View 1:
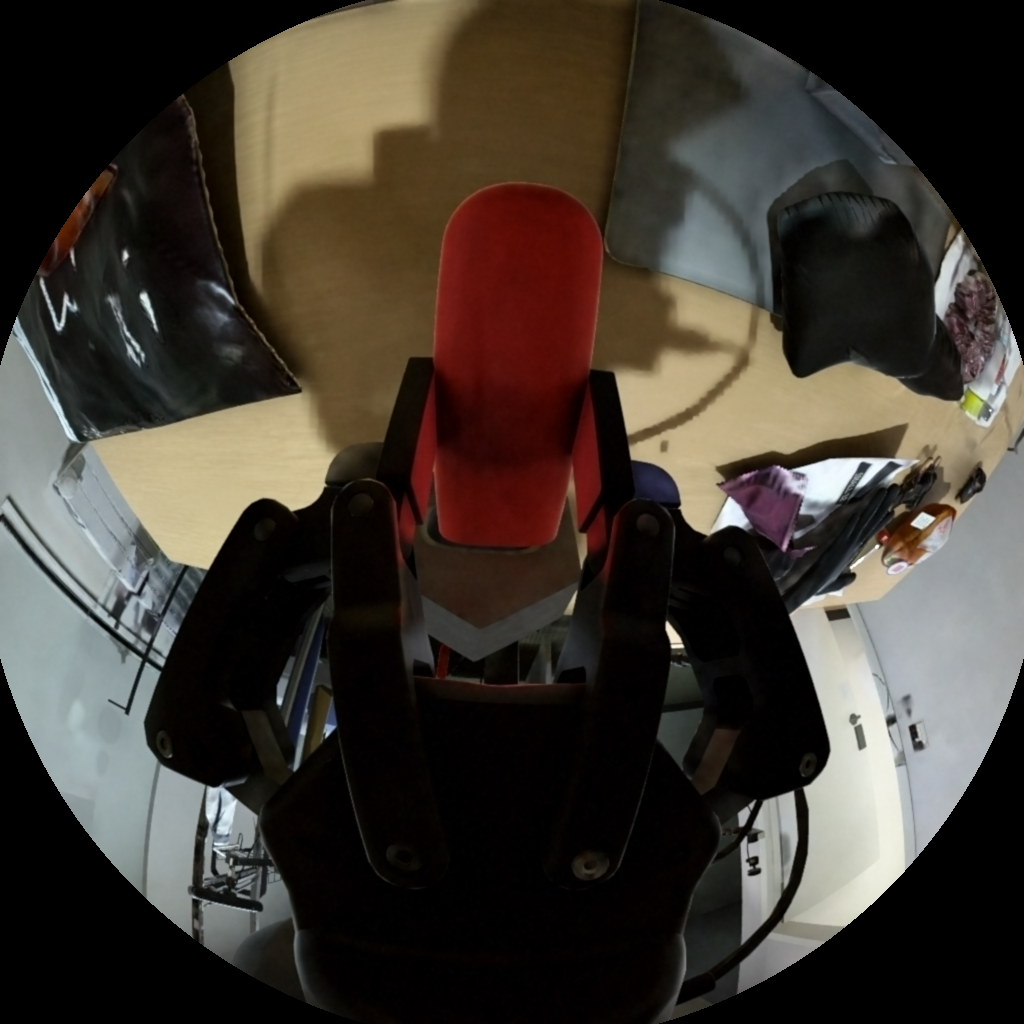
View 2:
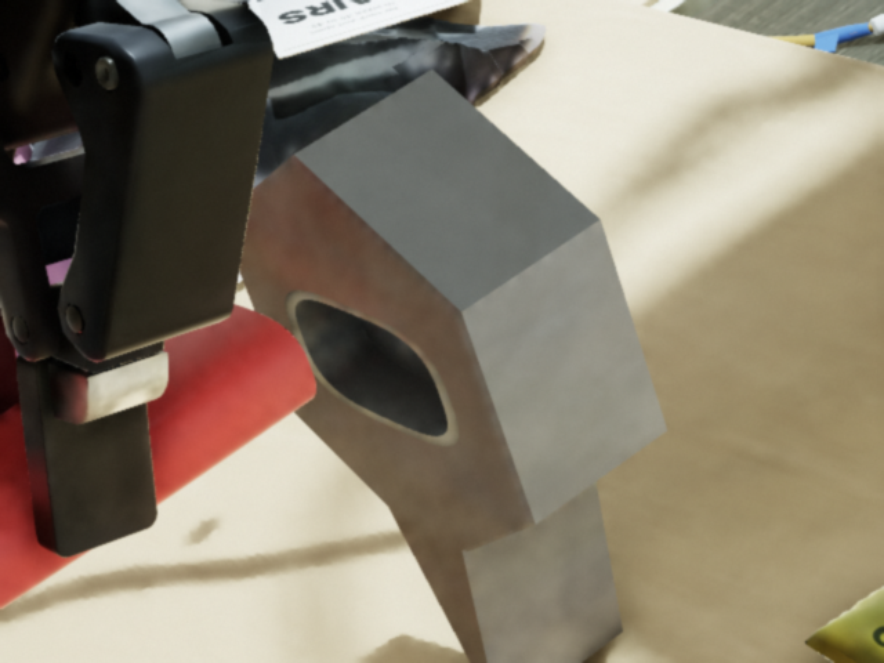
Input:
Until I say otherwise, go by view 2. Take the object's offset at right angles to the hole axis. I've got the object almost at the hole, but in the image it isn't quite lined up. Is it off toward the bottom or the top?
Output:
top
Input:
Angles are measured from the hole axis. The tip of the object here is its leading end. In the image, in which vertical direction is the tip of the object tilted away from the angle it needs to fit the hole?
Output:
Up
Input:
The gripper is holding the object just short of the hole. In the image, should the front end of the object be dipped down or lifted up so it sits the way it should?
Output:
down
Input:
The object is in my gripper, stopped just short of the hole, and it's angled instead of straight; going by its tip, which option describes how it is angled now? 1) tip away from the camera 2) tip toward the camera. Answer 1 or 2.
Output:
1
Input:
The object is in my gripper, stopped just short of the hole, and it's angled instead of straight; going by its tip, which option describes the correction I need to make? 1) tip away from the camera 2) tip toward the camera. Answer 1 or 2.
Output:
2
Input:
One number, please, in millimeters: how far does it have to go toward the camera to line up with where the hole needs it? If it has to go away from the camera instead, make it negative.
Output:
-4.9 mm
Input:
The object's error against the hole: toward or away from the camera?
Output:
Toward
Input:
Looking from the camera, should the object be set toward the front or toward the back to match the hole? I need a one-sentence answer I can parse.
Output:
It should be set toward the back.
